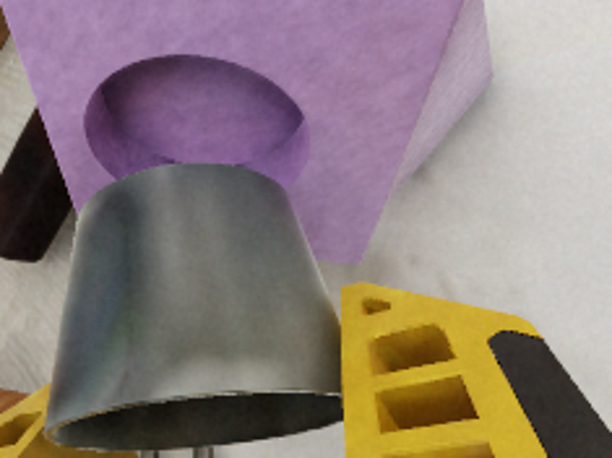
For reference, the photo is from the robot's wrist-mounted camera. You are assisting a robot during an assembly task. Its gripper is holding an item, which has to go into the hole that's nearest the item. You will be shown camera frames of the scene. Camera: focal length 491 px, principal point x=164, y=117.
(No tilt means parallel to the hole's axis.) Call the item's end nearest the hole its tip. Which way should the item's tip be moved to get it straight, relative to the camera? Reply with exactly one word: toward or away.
away
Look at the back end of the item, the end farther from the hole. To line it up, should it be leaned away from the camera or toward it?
Toward it
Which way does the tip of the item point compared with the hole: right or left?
Left
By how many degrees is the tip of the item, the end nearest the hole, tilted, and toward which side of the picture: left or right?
14° to the left
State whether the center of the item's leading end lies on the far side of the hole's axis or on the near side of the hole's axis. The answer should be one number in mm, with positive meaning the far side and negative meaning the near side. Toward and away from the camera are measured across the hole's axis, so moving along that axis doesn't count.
7
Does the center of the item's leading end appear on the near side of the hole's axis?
No
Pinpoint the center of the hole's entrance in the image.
x=193, y=144
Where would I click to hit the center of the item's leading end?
x=184, y=218
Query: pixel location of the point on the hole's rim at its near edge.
x=207, y=56
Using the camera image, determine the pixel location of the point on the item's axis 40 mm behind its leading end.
x=204, y=405
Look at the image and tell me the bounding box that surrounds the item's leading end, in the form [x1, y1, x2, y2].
[78, 157, 289, 262]
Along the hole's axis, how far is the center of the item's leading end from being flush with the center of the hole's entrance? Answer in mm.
18 mm
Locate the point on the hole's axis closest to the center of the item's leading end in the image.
x=184, y=200
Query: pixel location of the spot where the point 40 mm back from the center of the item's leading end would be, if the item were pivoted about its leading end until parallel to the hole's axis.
x=154, y=398
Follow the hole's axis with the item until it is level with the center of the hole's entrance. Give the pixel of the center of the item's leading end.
x=193, y=163
